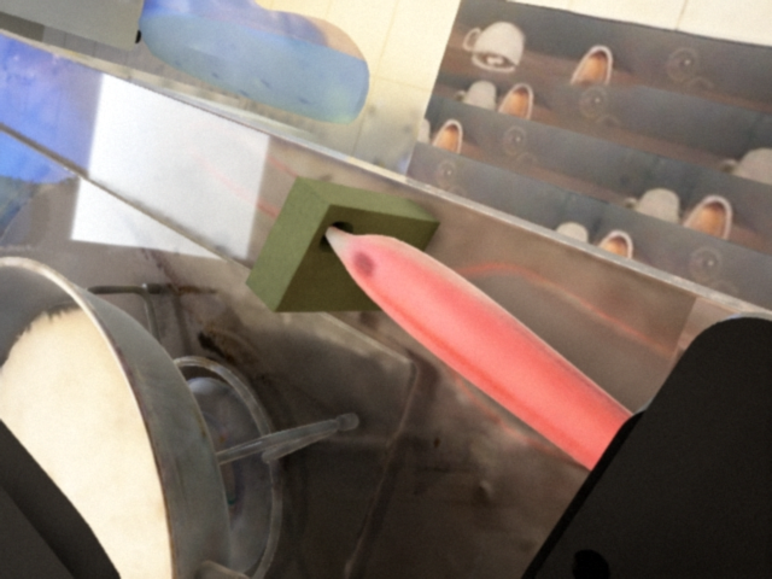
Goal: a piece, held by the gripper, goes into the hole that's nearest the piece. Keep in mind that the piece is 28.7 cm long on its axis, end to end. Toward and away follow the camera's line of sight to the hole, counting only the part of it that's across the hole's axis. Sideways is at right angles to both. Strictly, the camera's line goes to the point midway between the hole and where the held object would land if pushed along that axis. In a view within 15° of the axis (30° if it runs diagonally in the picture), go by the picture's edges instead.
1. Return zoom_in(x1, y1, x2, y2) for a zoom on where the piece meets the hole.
zoom_in(270, 170, 400, 300)
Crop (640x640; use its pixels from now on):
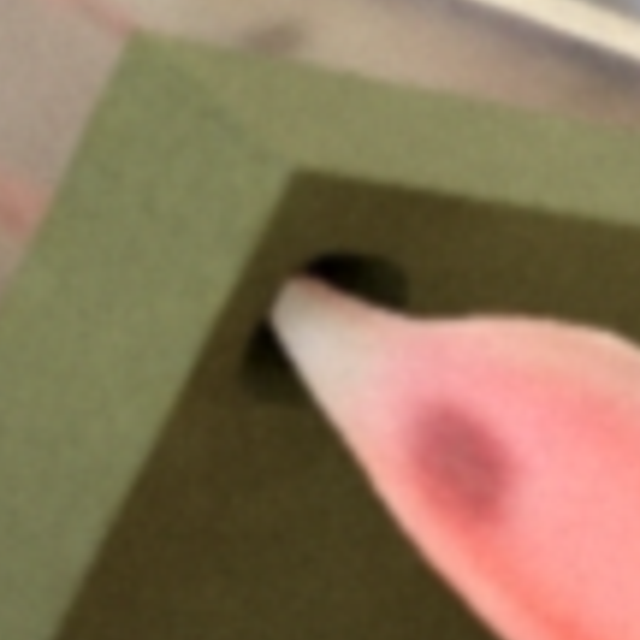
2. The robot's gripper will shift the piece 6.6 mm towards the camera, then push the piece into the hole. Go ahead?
No. That move goes the wrong way. Swing the piece's tail end 4° down in the image and 2° away from the camera, pivoting on its leading end. Shift the piece 6.6 mm away from the camera. Then slide it straight in.
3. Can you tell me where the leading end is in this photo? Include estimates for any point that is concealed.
[295, 303]
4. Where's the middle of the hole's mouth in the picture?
[325, 331]
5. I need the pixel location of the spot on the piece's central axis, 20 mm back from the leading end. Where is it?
[478, 442]
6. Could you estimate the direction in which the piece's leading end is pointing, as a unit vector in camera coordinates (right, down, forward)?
[-0.67, -0.52, 0.54]
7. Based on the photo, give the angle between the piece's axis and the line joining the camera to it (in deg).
51°
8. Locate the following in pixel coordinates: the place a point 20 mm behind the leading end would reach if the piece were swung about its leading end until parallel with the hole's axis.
[471, 461]
